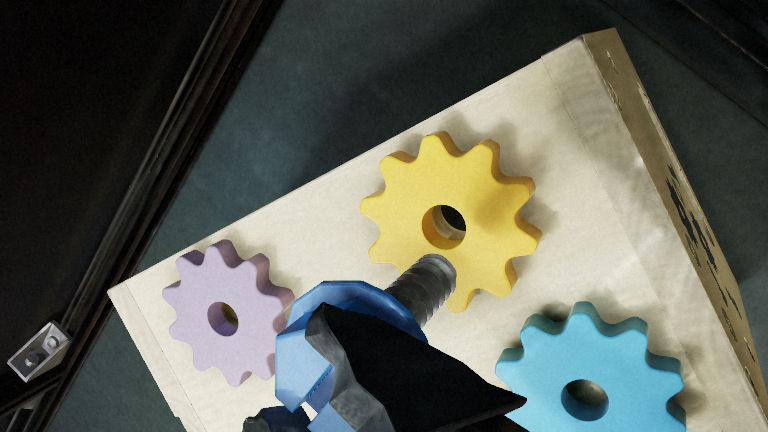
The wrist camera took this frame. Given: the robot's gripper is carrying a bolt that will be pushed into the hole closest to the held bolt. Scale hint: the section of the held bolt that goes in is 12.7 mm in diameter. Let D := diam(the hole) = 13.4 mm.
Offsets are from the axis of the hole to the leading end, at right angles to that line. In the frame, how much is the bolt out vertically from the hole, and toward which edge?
6.6 mm, toward the bottom edge
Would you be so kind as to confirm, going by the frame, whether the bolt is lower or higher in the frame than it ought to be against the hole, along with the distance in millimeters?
Lower, 6.6 mm
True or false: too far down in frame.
True
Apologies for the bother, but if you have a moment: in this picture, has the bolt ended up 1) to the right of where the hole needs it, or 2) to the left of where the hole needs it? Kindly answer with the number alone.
1
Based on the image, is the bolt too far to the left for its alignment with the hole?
No
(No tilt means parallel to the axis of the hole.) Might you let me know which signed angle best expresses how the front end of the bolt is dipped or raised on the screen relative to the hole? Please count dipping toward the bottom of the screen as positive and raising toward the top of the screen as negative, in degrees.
-2°
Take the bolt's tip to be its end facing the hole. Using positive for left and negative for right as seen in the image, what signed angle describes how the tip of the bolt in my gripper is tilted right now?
-3°
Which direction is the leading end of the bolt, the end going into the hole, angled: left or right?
right
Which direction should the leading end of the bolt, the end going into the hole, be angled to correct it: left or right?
left
